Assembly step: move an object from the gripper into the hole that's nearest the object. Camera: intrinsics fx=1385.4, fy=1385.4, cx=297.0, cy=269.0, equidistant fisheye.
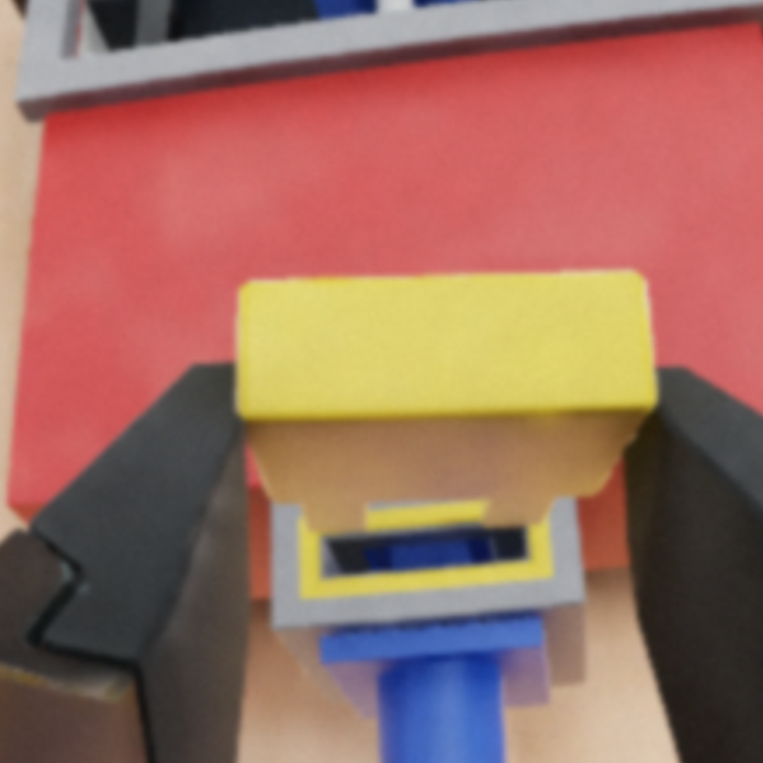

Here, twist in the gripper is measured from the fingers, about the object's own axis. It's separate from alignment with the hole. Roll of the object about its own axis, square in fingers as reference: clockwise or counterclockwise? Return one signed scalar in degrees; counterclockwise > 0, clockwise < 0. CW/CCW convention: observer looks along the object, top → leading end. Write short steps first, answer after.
Across its leading end, its midline runs from [315, 521] to [531, 515]
Square in the fingers, that would run from [315, 522] to [531, 514]
So it's rolled about 1° clockwise
Final answer: -1
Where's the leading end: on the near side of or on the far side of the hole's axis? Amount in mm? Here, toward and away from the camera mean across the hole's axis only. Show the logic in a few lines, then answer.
Leading end at [423, 518], hole at [423, 547]
Gap along the axis ≈ 29.7 mm
Pushed straight in, it lands at [449, 597]
Its miss has a component of 55.4 px to the near side
Scale that way ≈ 7.01 px/mm
Offset = 55.4 / 7.01 = 7.9 mm
Final answer: Near side, 7.9 mm
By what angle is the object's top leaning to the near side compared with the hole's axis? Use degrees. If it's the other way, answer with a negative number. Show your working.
If it were straight, the object would be seen about 22° from end-on
It's seen about 12° from end-on
Its top leans 22 - 12 = 10° to the near side, so its leading end points to the far side
Final answer: +10
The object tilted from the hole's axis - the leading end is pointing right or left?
Left
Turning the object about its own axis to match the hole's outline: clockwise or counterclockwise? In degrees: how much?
Counterclockwise, 2 degrees
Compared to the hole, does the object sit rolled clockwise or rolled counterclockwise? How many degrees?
Clockwise, 2 degrees
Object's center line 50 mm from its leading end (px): [441, 388]
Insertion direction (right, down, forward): [0.20, 0.51, 0.84]
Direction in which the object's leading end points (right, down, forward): [0.06, 0.38, 0.92]
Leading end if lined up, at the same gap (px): [393, 461]
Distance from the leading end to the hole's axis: 8.0 mm
